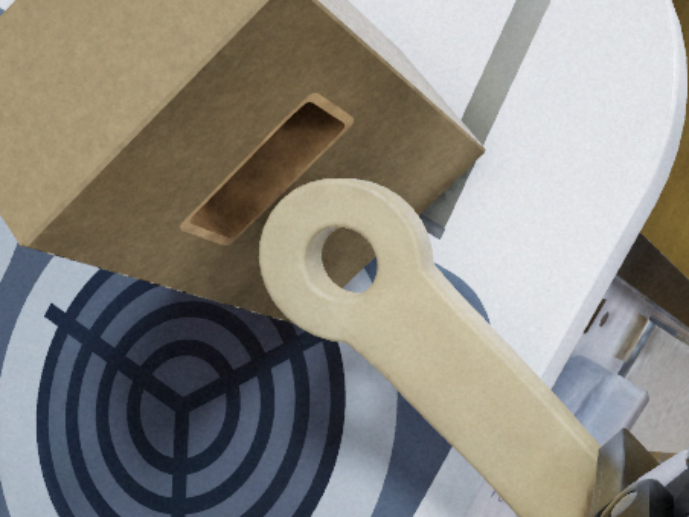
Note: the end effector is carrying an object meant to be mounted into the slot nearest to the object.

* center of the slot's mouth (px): (268, 172)
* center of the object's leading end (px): (288, 200)
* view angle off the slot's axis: 54 deg
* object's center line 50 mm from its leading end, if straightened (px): (448, 409)
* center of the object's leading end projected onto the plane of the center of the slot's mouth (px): (265, 168)
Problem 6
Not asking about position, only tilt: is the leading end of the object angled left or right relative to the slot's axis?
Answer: left
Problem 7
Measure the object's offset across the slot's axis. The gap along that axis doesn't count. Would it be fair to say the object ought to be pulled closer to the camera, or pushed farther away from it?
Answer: pushed
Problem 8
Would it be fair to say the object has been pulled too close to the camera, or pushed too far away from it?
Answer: pulled
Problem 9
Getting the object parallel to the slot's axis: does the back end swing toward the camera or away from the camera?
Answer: toward
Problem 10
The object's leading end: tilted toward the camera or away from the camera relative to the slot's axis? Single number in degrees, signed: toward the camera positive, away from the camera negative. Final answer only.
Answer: 21
